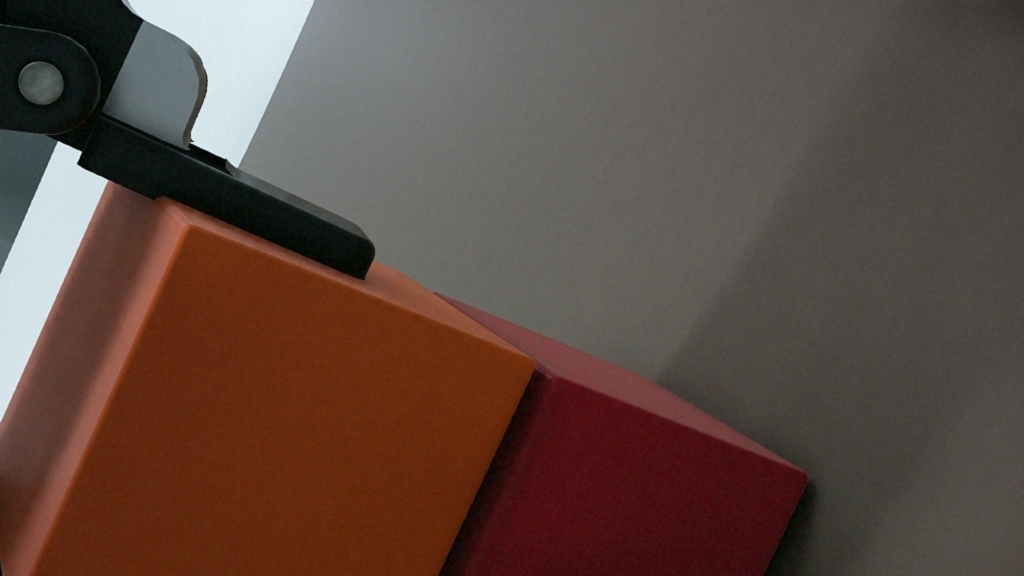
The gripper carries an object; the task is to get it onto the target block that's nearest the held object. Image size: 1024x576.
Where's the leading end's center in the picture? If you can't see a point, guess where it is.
(394, 460)
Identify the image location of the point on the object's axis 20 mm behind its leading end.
(274, 423)
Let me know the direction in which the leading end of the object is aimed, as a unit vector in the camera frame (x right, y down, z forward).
[0.79, 0.34, 0.51]
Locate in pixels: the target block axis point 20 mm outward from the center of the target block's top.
(294, 435)
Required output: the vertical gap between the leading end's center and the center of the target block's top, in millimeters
2.7
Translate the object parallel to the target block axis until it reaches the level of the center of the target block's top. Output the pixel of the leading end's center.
(409, 465)
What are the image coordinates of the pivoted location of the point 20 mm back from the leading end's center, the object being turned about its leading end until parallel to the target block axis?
(272, 422)
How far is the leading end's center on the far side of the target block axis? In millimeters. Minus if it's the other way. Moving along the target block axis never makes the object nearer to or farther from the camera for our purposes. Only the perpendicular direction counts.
2.9
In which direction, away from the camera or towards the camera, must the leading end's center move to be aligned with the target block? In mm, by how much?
2.9 mm towards
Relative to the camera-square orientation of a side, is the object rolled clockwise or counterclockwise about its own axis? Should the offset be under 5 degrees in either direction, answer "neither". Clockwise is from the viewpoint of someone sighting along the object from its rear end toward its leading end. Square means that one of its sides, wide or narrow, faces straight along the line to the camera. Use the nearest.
Clockwise
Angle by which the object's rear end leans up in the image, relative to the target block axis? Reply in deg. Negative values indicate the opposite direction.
0
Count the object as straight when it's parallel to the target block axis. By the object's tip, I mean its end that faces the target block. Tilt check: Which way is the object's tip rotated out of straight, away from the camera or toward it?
The tip is rotated 3° away from the camera.
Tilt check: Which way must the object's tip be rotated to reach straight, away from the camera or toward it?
The tip must be rotated 3° toward the camera.
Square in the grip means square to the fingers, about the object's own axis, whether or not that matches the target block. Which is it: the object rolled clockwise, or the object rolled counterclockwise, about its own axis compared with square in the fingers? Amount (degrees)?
1 degree counterclockwise
